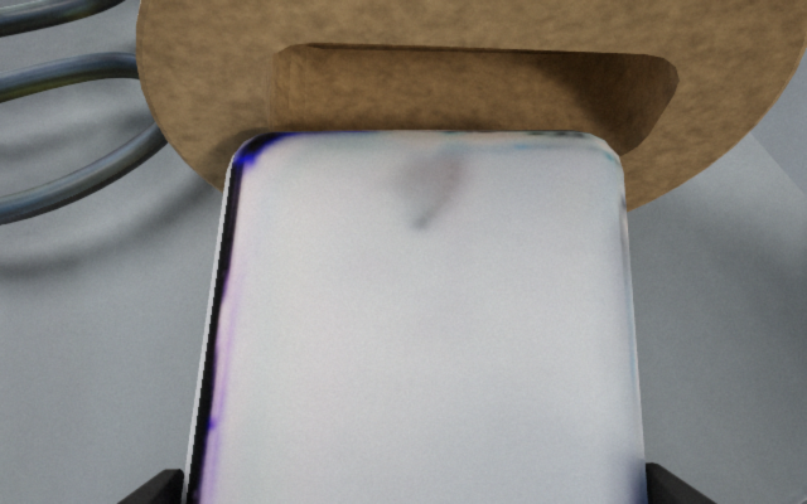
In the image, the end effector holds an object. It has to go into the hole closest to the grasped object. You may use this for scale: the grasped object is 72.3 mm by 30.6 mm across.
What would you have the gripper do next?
Swing the object's tail end 5° right and 7° to the near side, pivoting on its leading end. Roll it 9° clockwise, as seen from its tail end. Shift the object 8.9 mm right and 6.5 mm to the near side. Then guide it straight in.

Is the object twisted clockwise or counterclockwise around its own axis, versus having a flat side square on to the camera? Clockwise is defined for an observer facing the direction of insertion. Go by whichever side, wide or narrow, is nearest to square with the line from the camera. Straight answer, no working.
Counterclockwise
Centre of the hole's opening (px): [468, 110]
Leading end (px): [424, 150]
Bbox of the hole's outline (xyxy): [261, 42, 679, 163]
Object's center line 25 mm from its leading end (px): [421, 272]
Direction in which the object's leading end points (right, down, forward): [0.04, -0.94, 0.34]
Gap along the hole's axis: 3.6 mm
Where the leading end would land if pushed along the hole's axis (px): [423, 135]
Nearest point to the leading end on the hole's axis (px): [469, 126]
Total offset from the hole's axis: 11.0 mm
